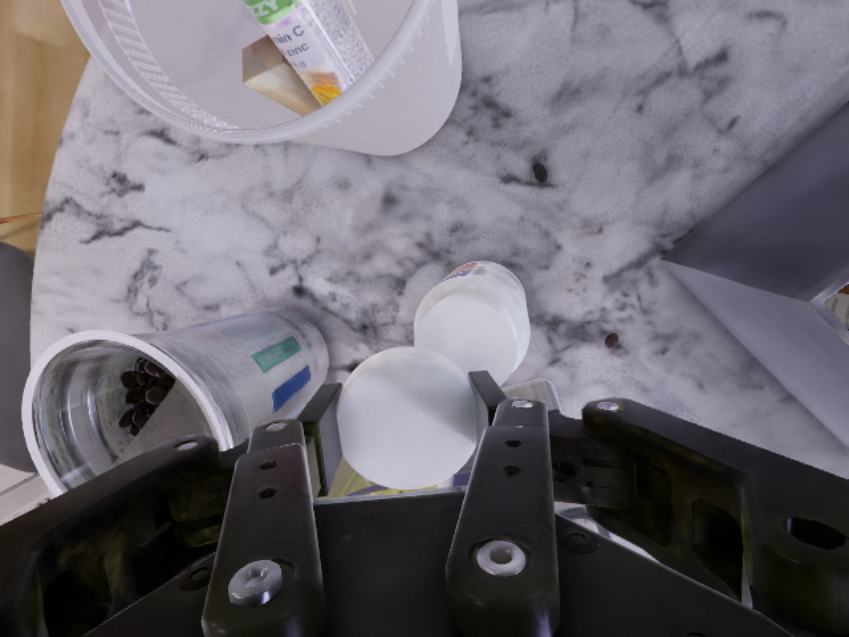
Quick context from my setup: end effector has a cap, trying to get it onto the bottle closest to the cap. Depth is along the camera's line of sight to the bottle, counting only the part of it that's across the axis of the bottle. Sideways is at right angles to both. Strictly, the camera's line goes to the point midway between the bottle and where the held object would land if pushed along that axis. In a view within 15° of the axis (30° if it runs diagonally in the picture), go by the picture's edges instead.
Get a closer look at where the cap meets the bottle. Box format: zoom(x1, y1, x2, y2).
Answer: zoom(330, 260, 620, 550)
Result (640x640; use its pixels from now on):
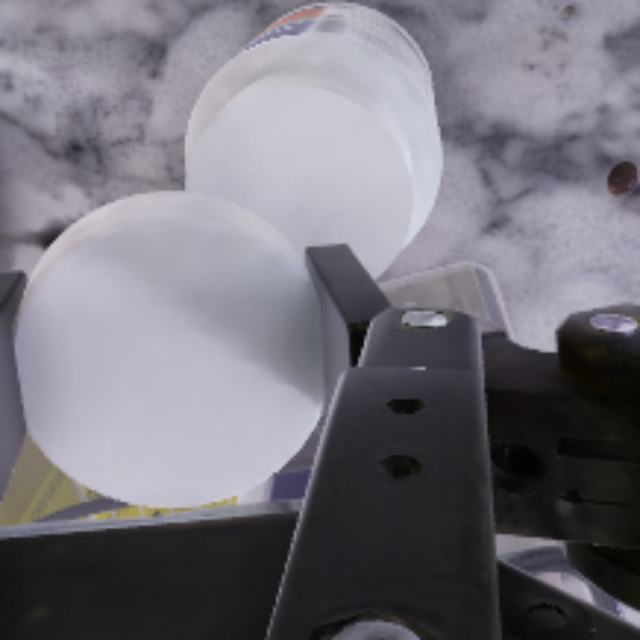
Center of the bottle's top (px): (296, 199)
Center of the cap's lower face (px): (171, 334)
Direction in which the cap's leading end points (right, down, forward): [-0.02, -0.25, 0.97]
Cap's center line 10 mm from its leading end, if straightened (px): (155, 365)
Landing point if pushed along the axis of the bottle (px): (209, 263)
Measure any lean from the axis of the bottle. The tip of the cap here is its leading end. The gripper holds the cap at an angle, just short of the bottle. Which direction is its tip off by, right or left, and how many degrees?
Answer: Left, 12 degrees
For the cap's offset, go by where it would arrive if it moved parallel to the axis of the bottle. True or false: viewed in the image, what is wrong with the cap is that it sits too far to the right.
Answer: False
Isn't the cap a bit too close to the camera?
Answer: No
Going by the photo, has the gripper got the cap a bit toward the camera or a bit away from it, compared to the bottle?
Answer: A bit away from the camera, 18.5 mm.
